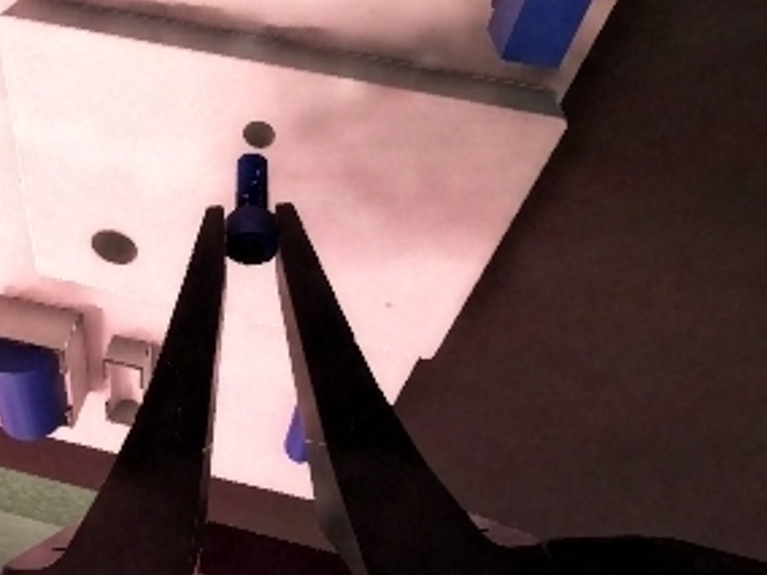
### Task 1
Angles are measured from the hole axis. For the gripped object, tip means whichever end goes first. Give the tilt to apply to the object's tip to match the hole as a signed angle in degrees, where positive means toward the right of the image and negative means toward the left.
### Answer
+9.5°
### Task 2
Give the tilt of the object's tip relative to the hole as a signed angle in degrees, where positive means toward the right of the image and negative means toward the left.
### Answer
-9.5°
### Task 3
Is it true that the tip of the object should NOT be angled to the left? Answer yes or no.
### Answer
yes
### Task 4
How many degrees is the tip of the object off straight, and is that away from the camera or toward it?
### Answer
5.2°, toward the camera
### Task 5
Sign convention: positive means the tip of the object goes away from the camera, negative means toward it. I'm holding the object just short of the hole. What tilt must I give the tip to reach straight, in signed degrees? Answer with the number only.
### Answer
5.2
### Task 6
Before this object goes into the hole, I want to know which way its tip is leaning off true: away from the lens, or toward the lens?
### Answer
Toward the lens
